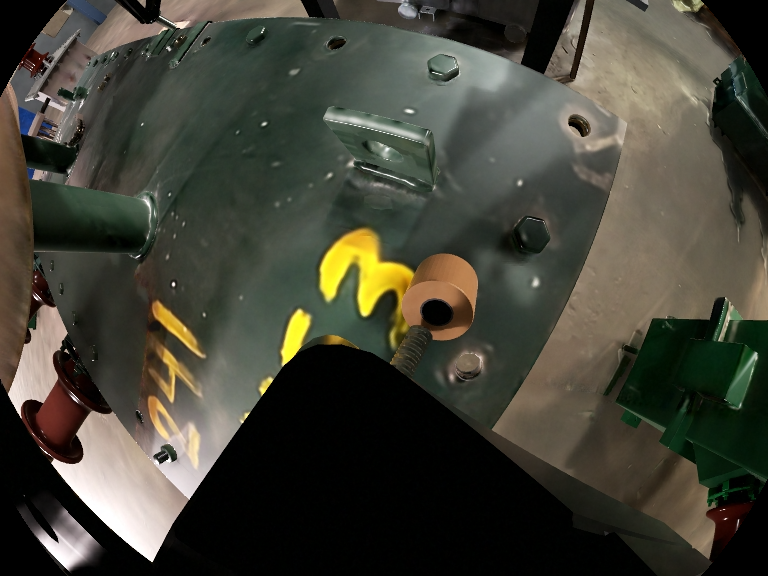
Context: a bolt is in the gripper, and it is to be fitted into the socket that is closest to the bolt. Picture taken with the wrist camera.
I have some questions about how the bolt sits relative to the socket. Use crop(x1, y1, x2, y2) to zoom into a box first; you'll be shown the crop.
crop(360, 280, 470, 390)
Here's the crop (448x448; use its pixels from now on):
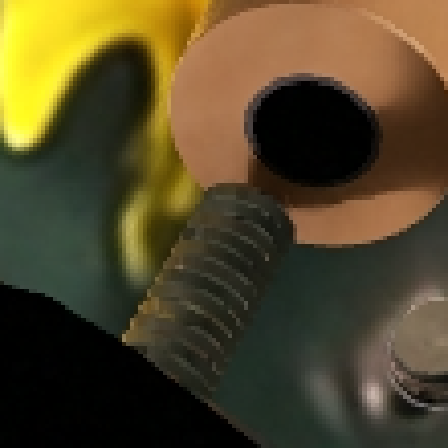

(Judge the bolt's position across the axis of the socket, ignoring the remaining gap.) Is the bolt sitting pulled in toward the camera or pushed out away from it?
Pushed out away from the camera, 7.4 mm.

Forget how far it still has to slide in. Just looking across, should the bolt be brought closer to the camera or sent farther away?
closer

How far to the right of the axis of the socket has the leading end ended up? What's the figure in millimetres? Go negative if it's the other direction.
-2.8

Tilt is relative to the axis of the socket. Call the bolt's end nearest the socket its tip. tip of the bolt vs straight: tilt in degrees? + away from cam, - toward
-18.5°

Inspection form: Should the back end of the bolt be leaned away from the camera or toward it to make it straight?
The back end should be leaned 18.5° toward the camera.

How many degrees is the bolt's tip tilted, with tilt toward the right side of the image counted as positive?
7.3°

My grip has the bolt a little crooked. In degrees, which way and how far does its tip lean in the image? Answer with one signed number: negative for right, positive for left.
-7.3°

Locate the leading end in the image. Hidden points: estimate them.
[252, 210]

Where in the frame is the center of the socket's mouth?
[312, 133]

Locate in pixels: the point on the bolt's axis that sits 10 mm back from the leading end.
[204, 298]

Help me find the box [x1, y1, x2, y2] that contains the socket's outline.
[252, 81, 373, 182]

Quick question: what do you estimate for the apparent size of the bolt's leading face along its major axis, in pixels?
101

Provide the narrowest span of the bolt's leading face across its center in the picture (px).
49

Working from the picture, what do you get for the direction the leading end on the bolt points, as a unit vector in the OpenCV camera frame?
[0.47, -0.70, 0.53]

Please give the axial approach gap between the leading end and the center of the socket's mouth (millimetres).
4.1

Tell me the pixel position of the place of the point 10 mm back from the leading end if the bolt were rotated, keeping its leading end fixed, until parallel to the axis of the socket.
[224, 284]

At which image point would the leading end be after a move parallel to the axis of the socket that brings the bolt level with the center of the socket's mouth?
[262, 182]
